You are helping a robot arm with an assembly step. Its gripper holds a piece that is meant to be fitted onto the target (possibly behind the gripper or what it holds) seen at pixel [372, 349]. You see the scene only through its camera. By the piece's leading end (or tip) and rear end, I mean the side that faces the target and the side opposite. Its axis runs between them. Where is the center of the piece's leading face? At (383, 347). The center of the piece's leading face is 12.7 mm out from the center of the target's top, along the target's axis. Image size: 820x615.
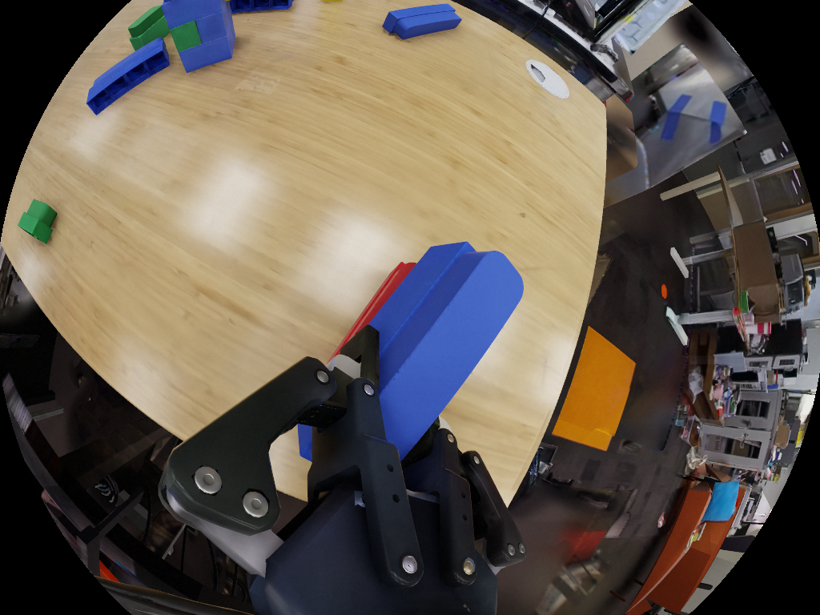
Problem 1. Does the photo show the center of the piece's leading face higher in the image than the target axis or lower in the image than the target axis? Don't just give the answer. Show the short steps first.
Leading end at (383, 347), target at (372, 349)
Gap along the axis ≈ 12.7 mm
Pushed straight on, it lands at (379, 346)
Its miss has a component of 2.8 px up in the image
Scale that way ≈ 1.64 px/mm
Offset = 2.8 / 1.64 = 1.7 mm
Final answer: Higher

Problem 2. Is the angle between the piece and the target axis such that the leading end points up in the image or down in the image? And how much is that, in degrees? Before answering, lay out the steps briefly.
Leading end at (383, 347)
50 mm back along its center line: (419, 378)
If it were straight, that would be at (404, 355)
The difference has a component of 24.4 px down in the image
At about 2.45 px/mm, that's 24.4 / 2.45 = 10.0 mm
Its rear end leans asin(10.0 / 50) = 12° that way, so its leading end points up in the image
Final answer: Up, 12°

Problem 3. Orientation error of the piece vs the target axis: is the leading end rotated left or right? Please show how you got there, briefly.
Leading end at (383, 347)
50 mm back along its center line: (419, 378)
If it were straight, that would be at (404, 355)
The difference has a component of 15.5 px right
At about 2.39 px/mm, that's 15.5 / 2.39 = 6.5 mm
Its rear end leans asin(6.5 / 50) = 7° that way, so its leading end points left
Final answer: Left

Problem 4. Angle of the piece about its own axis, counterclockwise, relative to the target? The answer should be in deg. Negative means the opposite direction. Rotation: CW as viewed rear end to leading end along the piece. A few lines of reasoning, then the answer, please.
Across its leading end, its midline runs from (318, 430) to (448, 263)
Matched to the target, that would run from (322, 432) to (445, 260)
So it's rolled about 3° clockwise
Final answer: -3

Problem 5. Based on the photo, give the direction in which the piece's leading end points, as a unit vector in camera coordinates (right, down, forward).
[-0.38, -0.12, 0.92]

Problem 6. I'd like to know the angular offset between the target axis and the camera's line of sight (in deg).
9°

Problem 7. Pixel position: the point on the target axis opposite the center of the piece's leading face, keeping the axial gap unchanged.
(375, 350)

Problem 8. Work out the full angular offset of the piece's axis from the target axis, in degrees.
14°
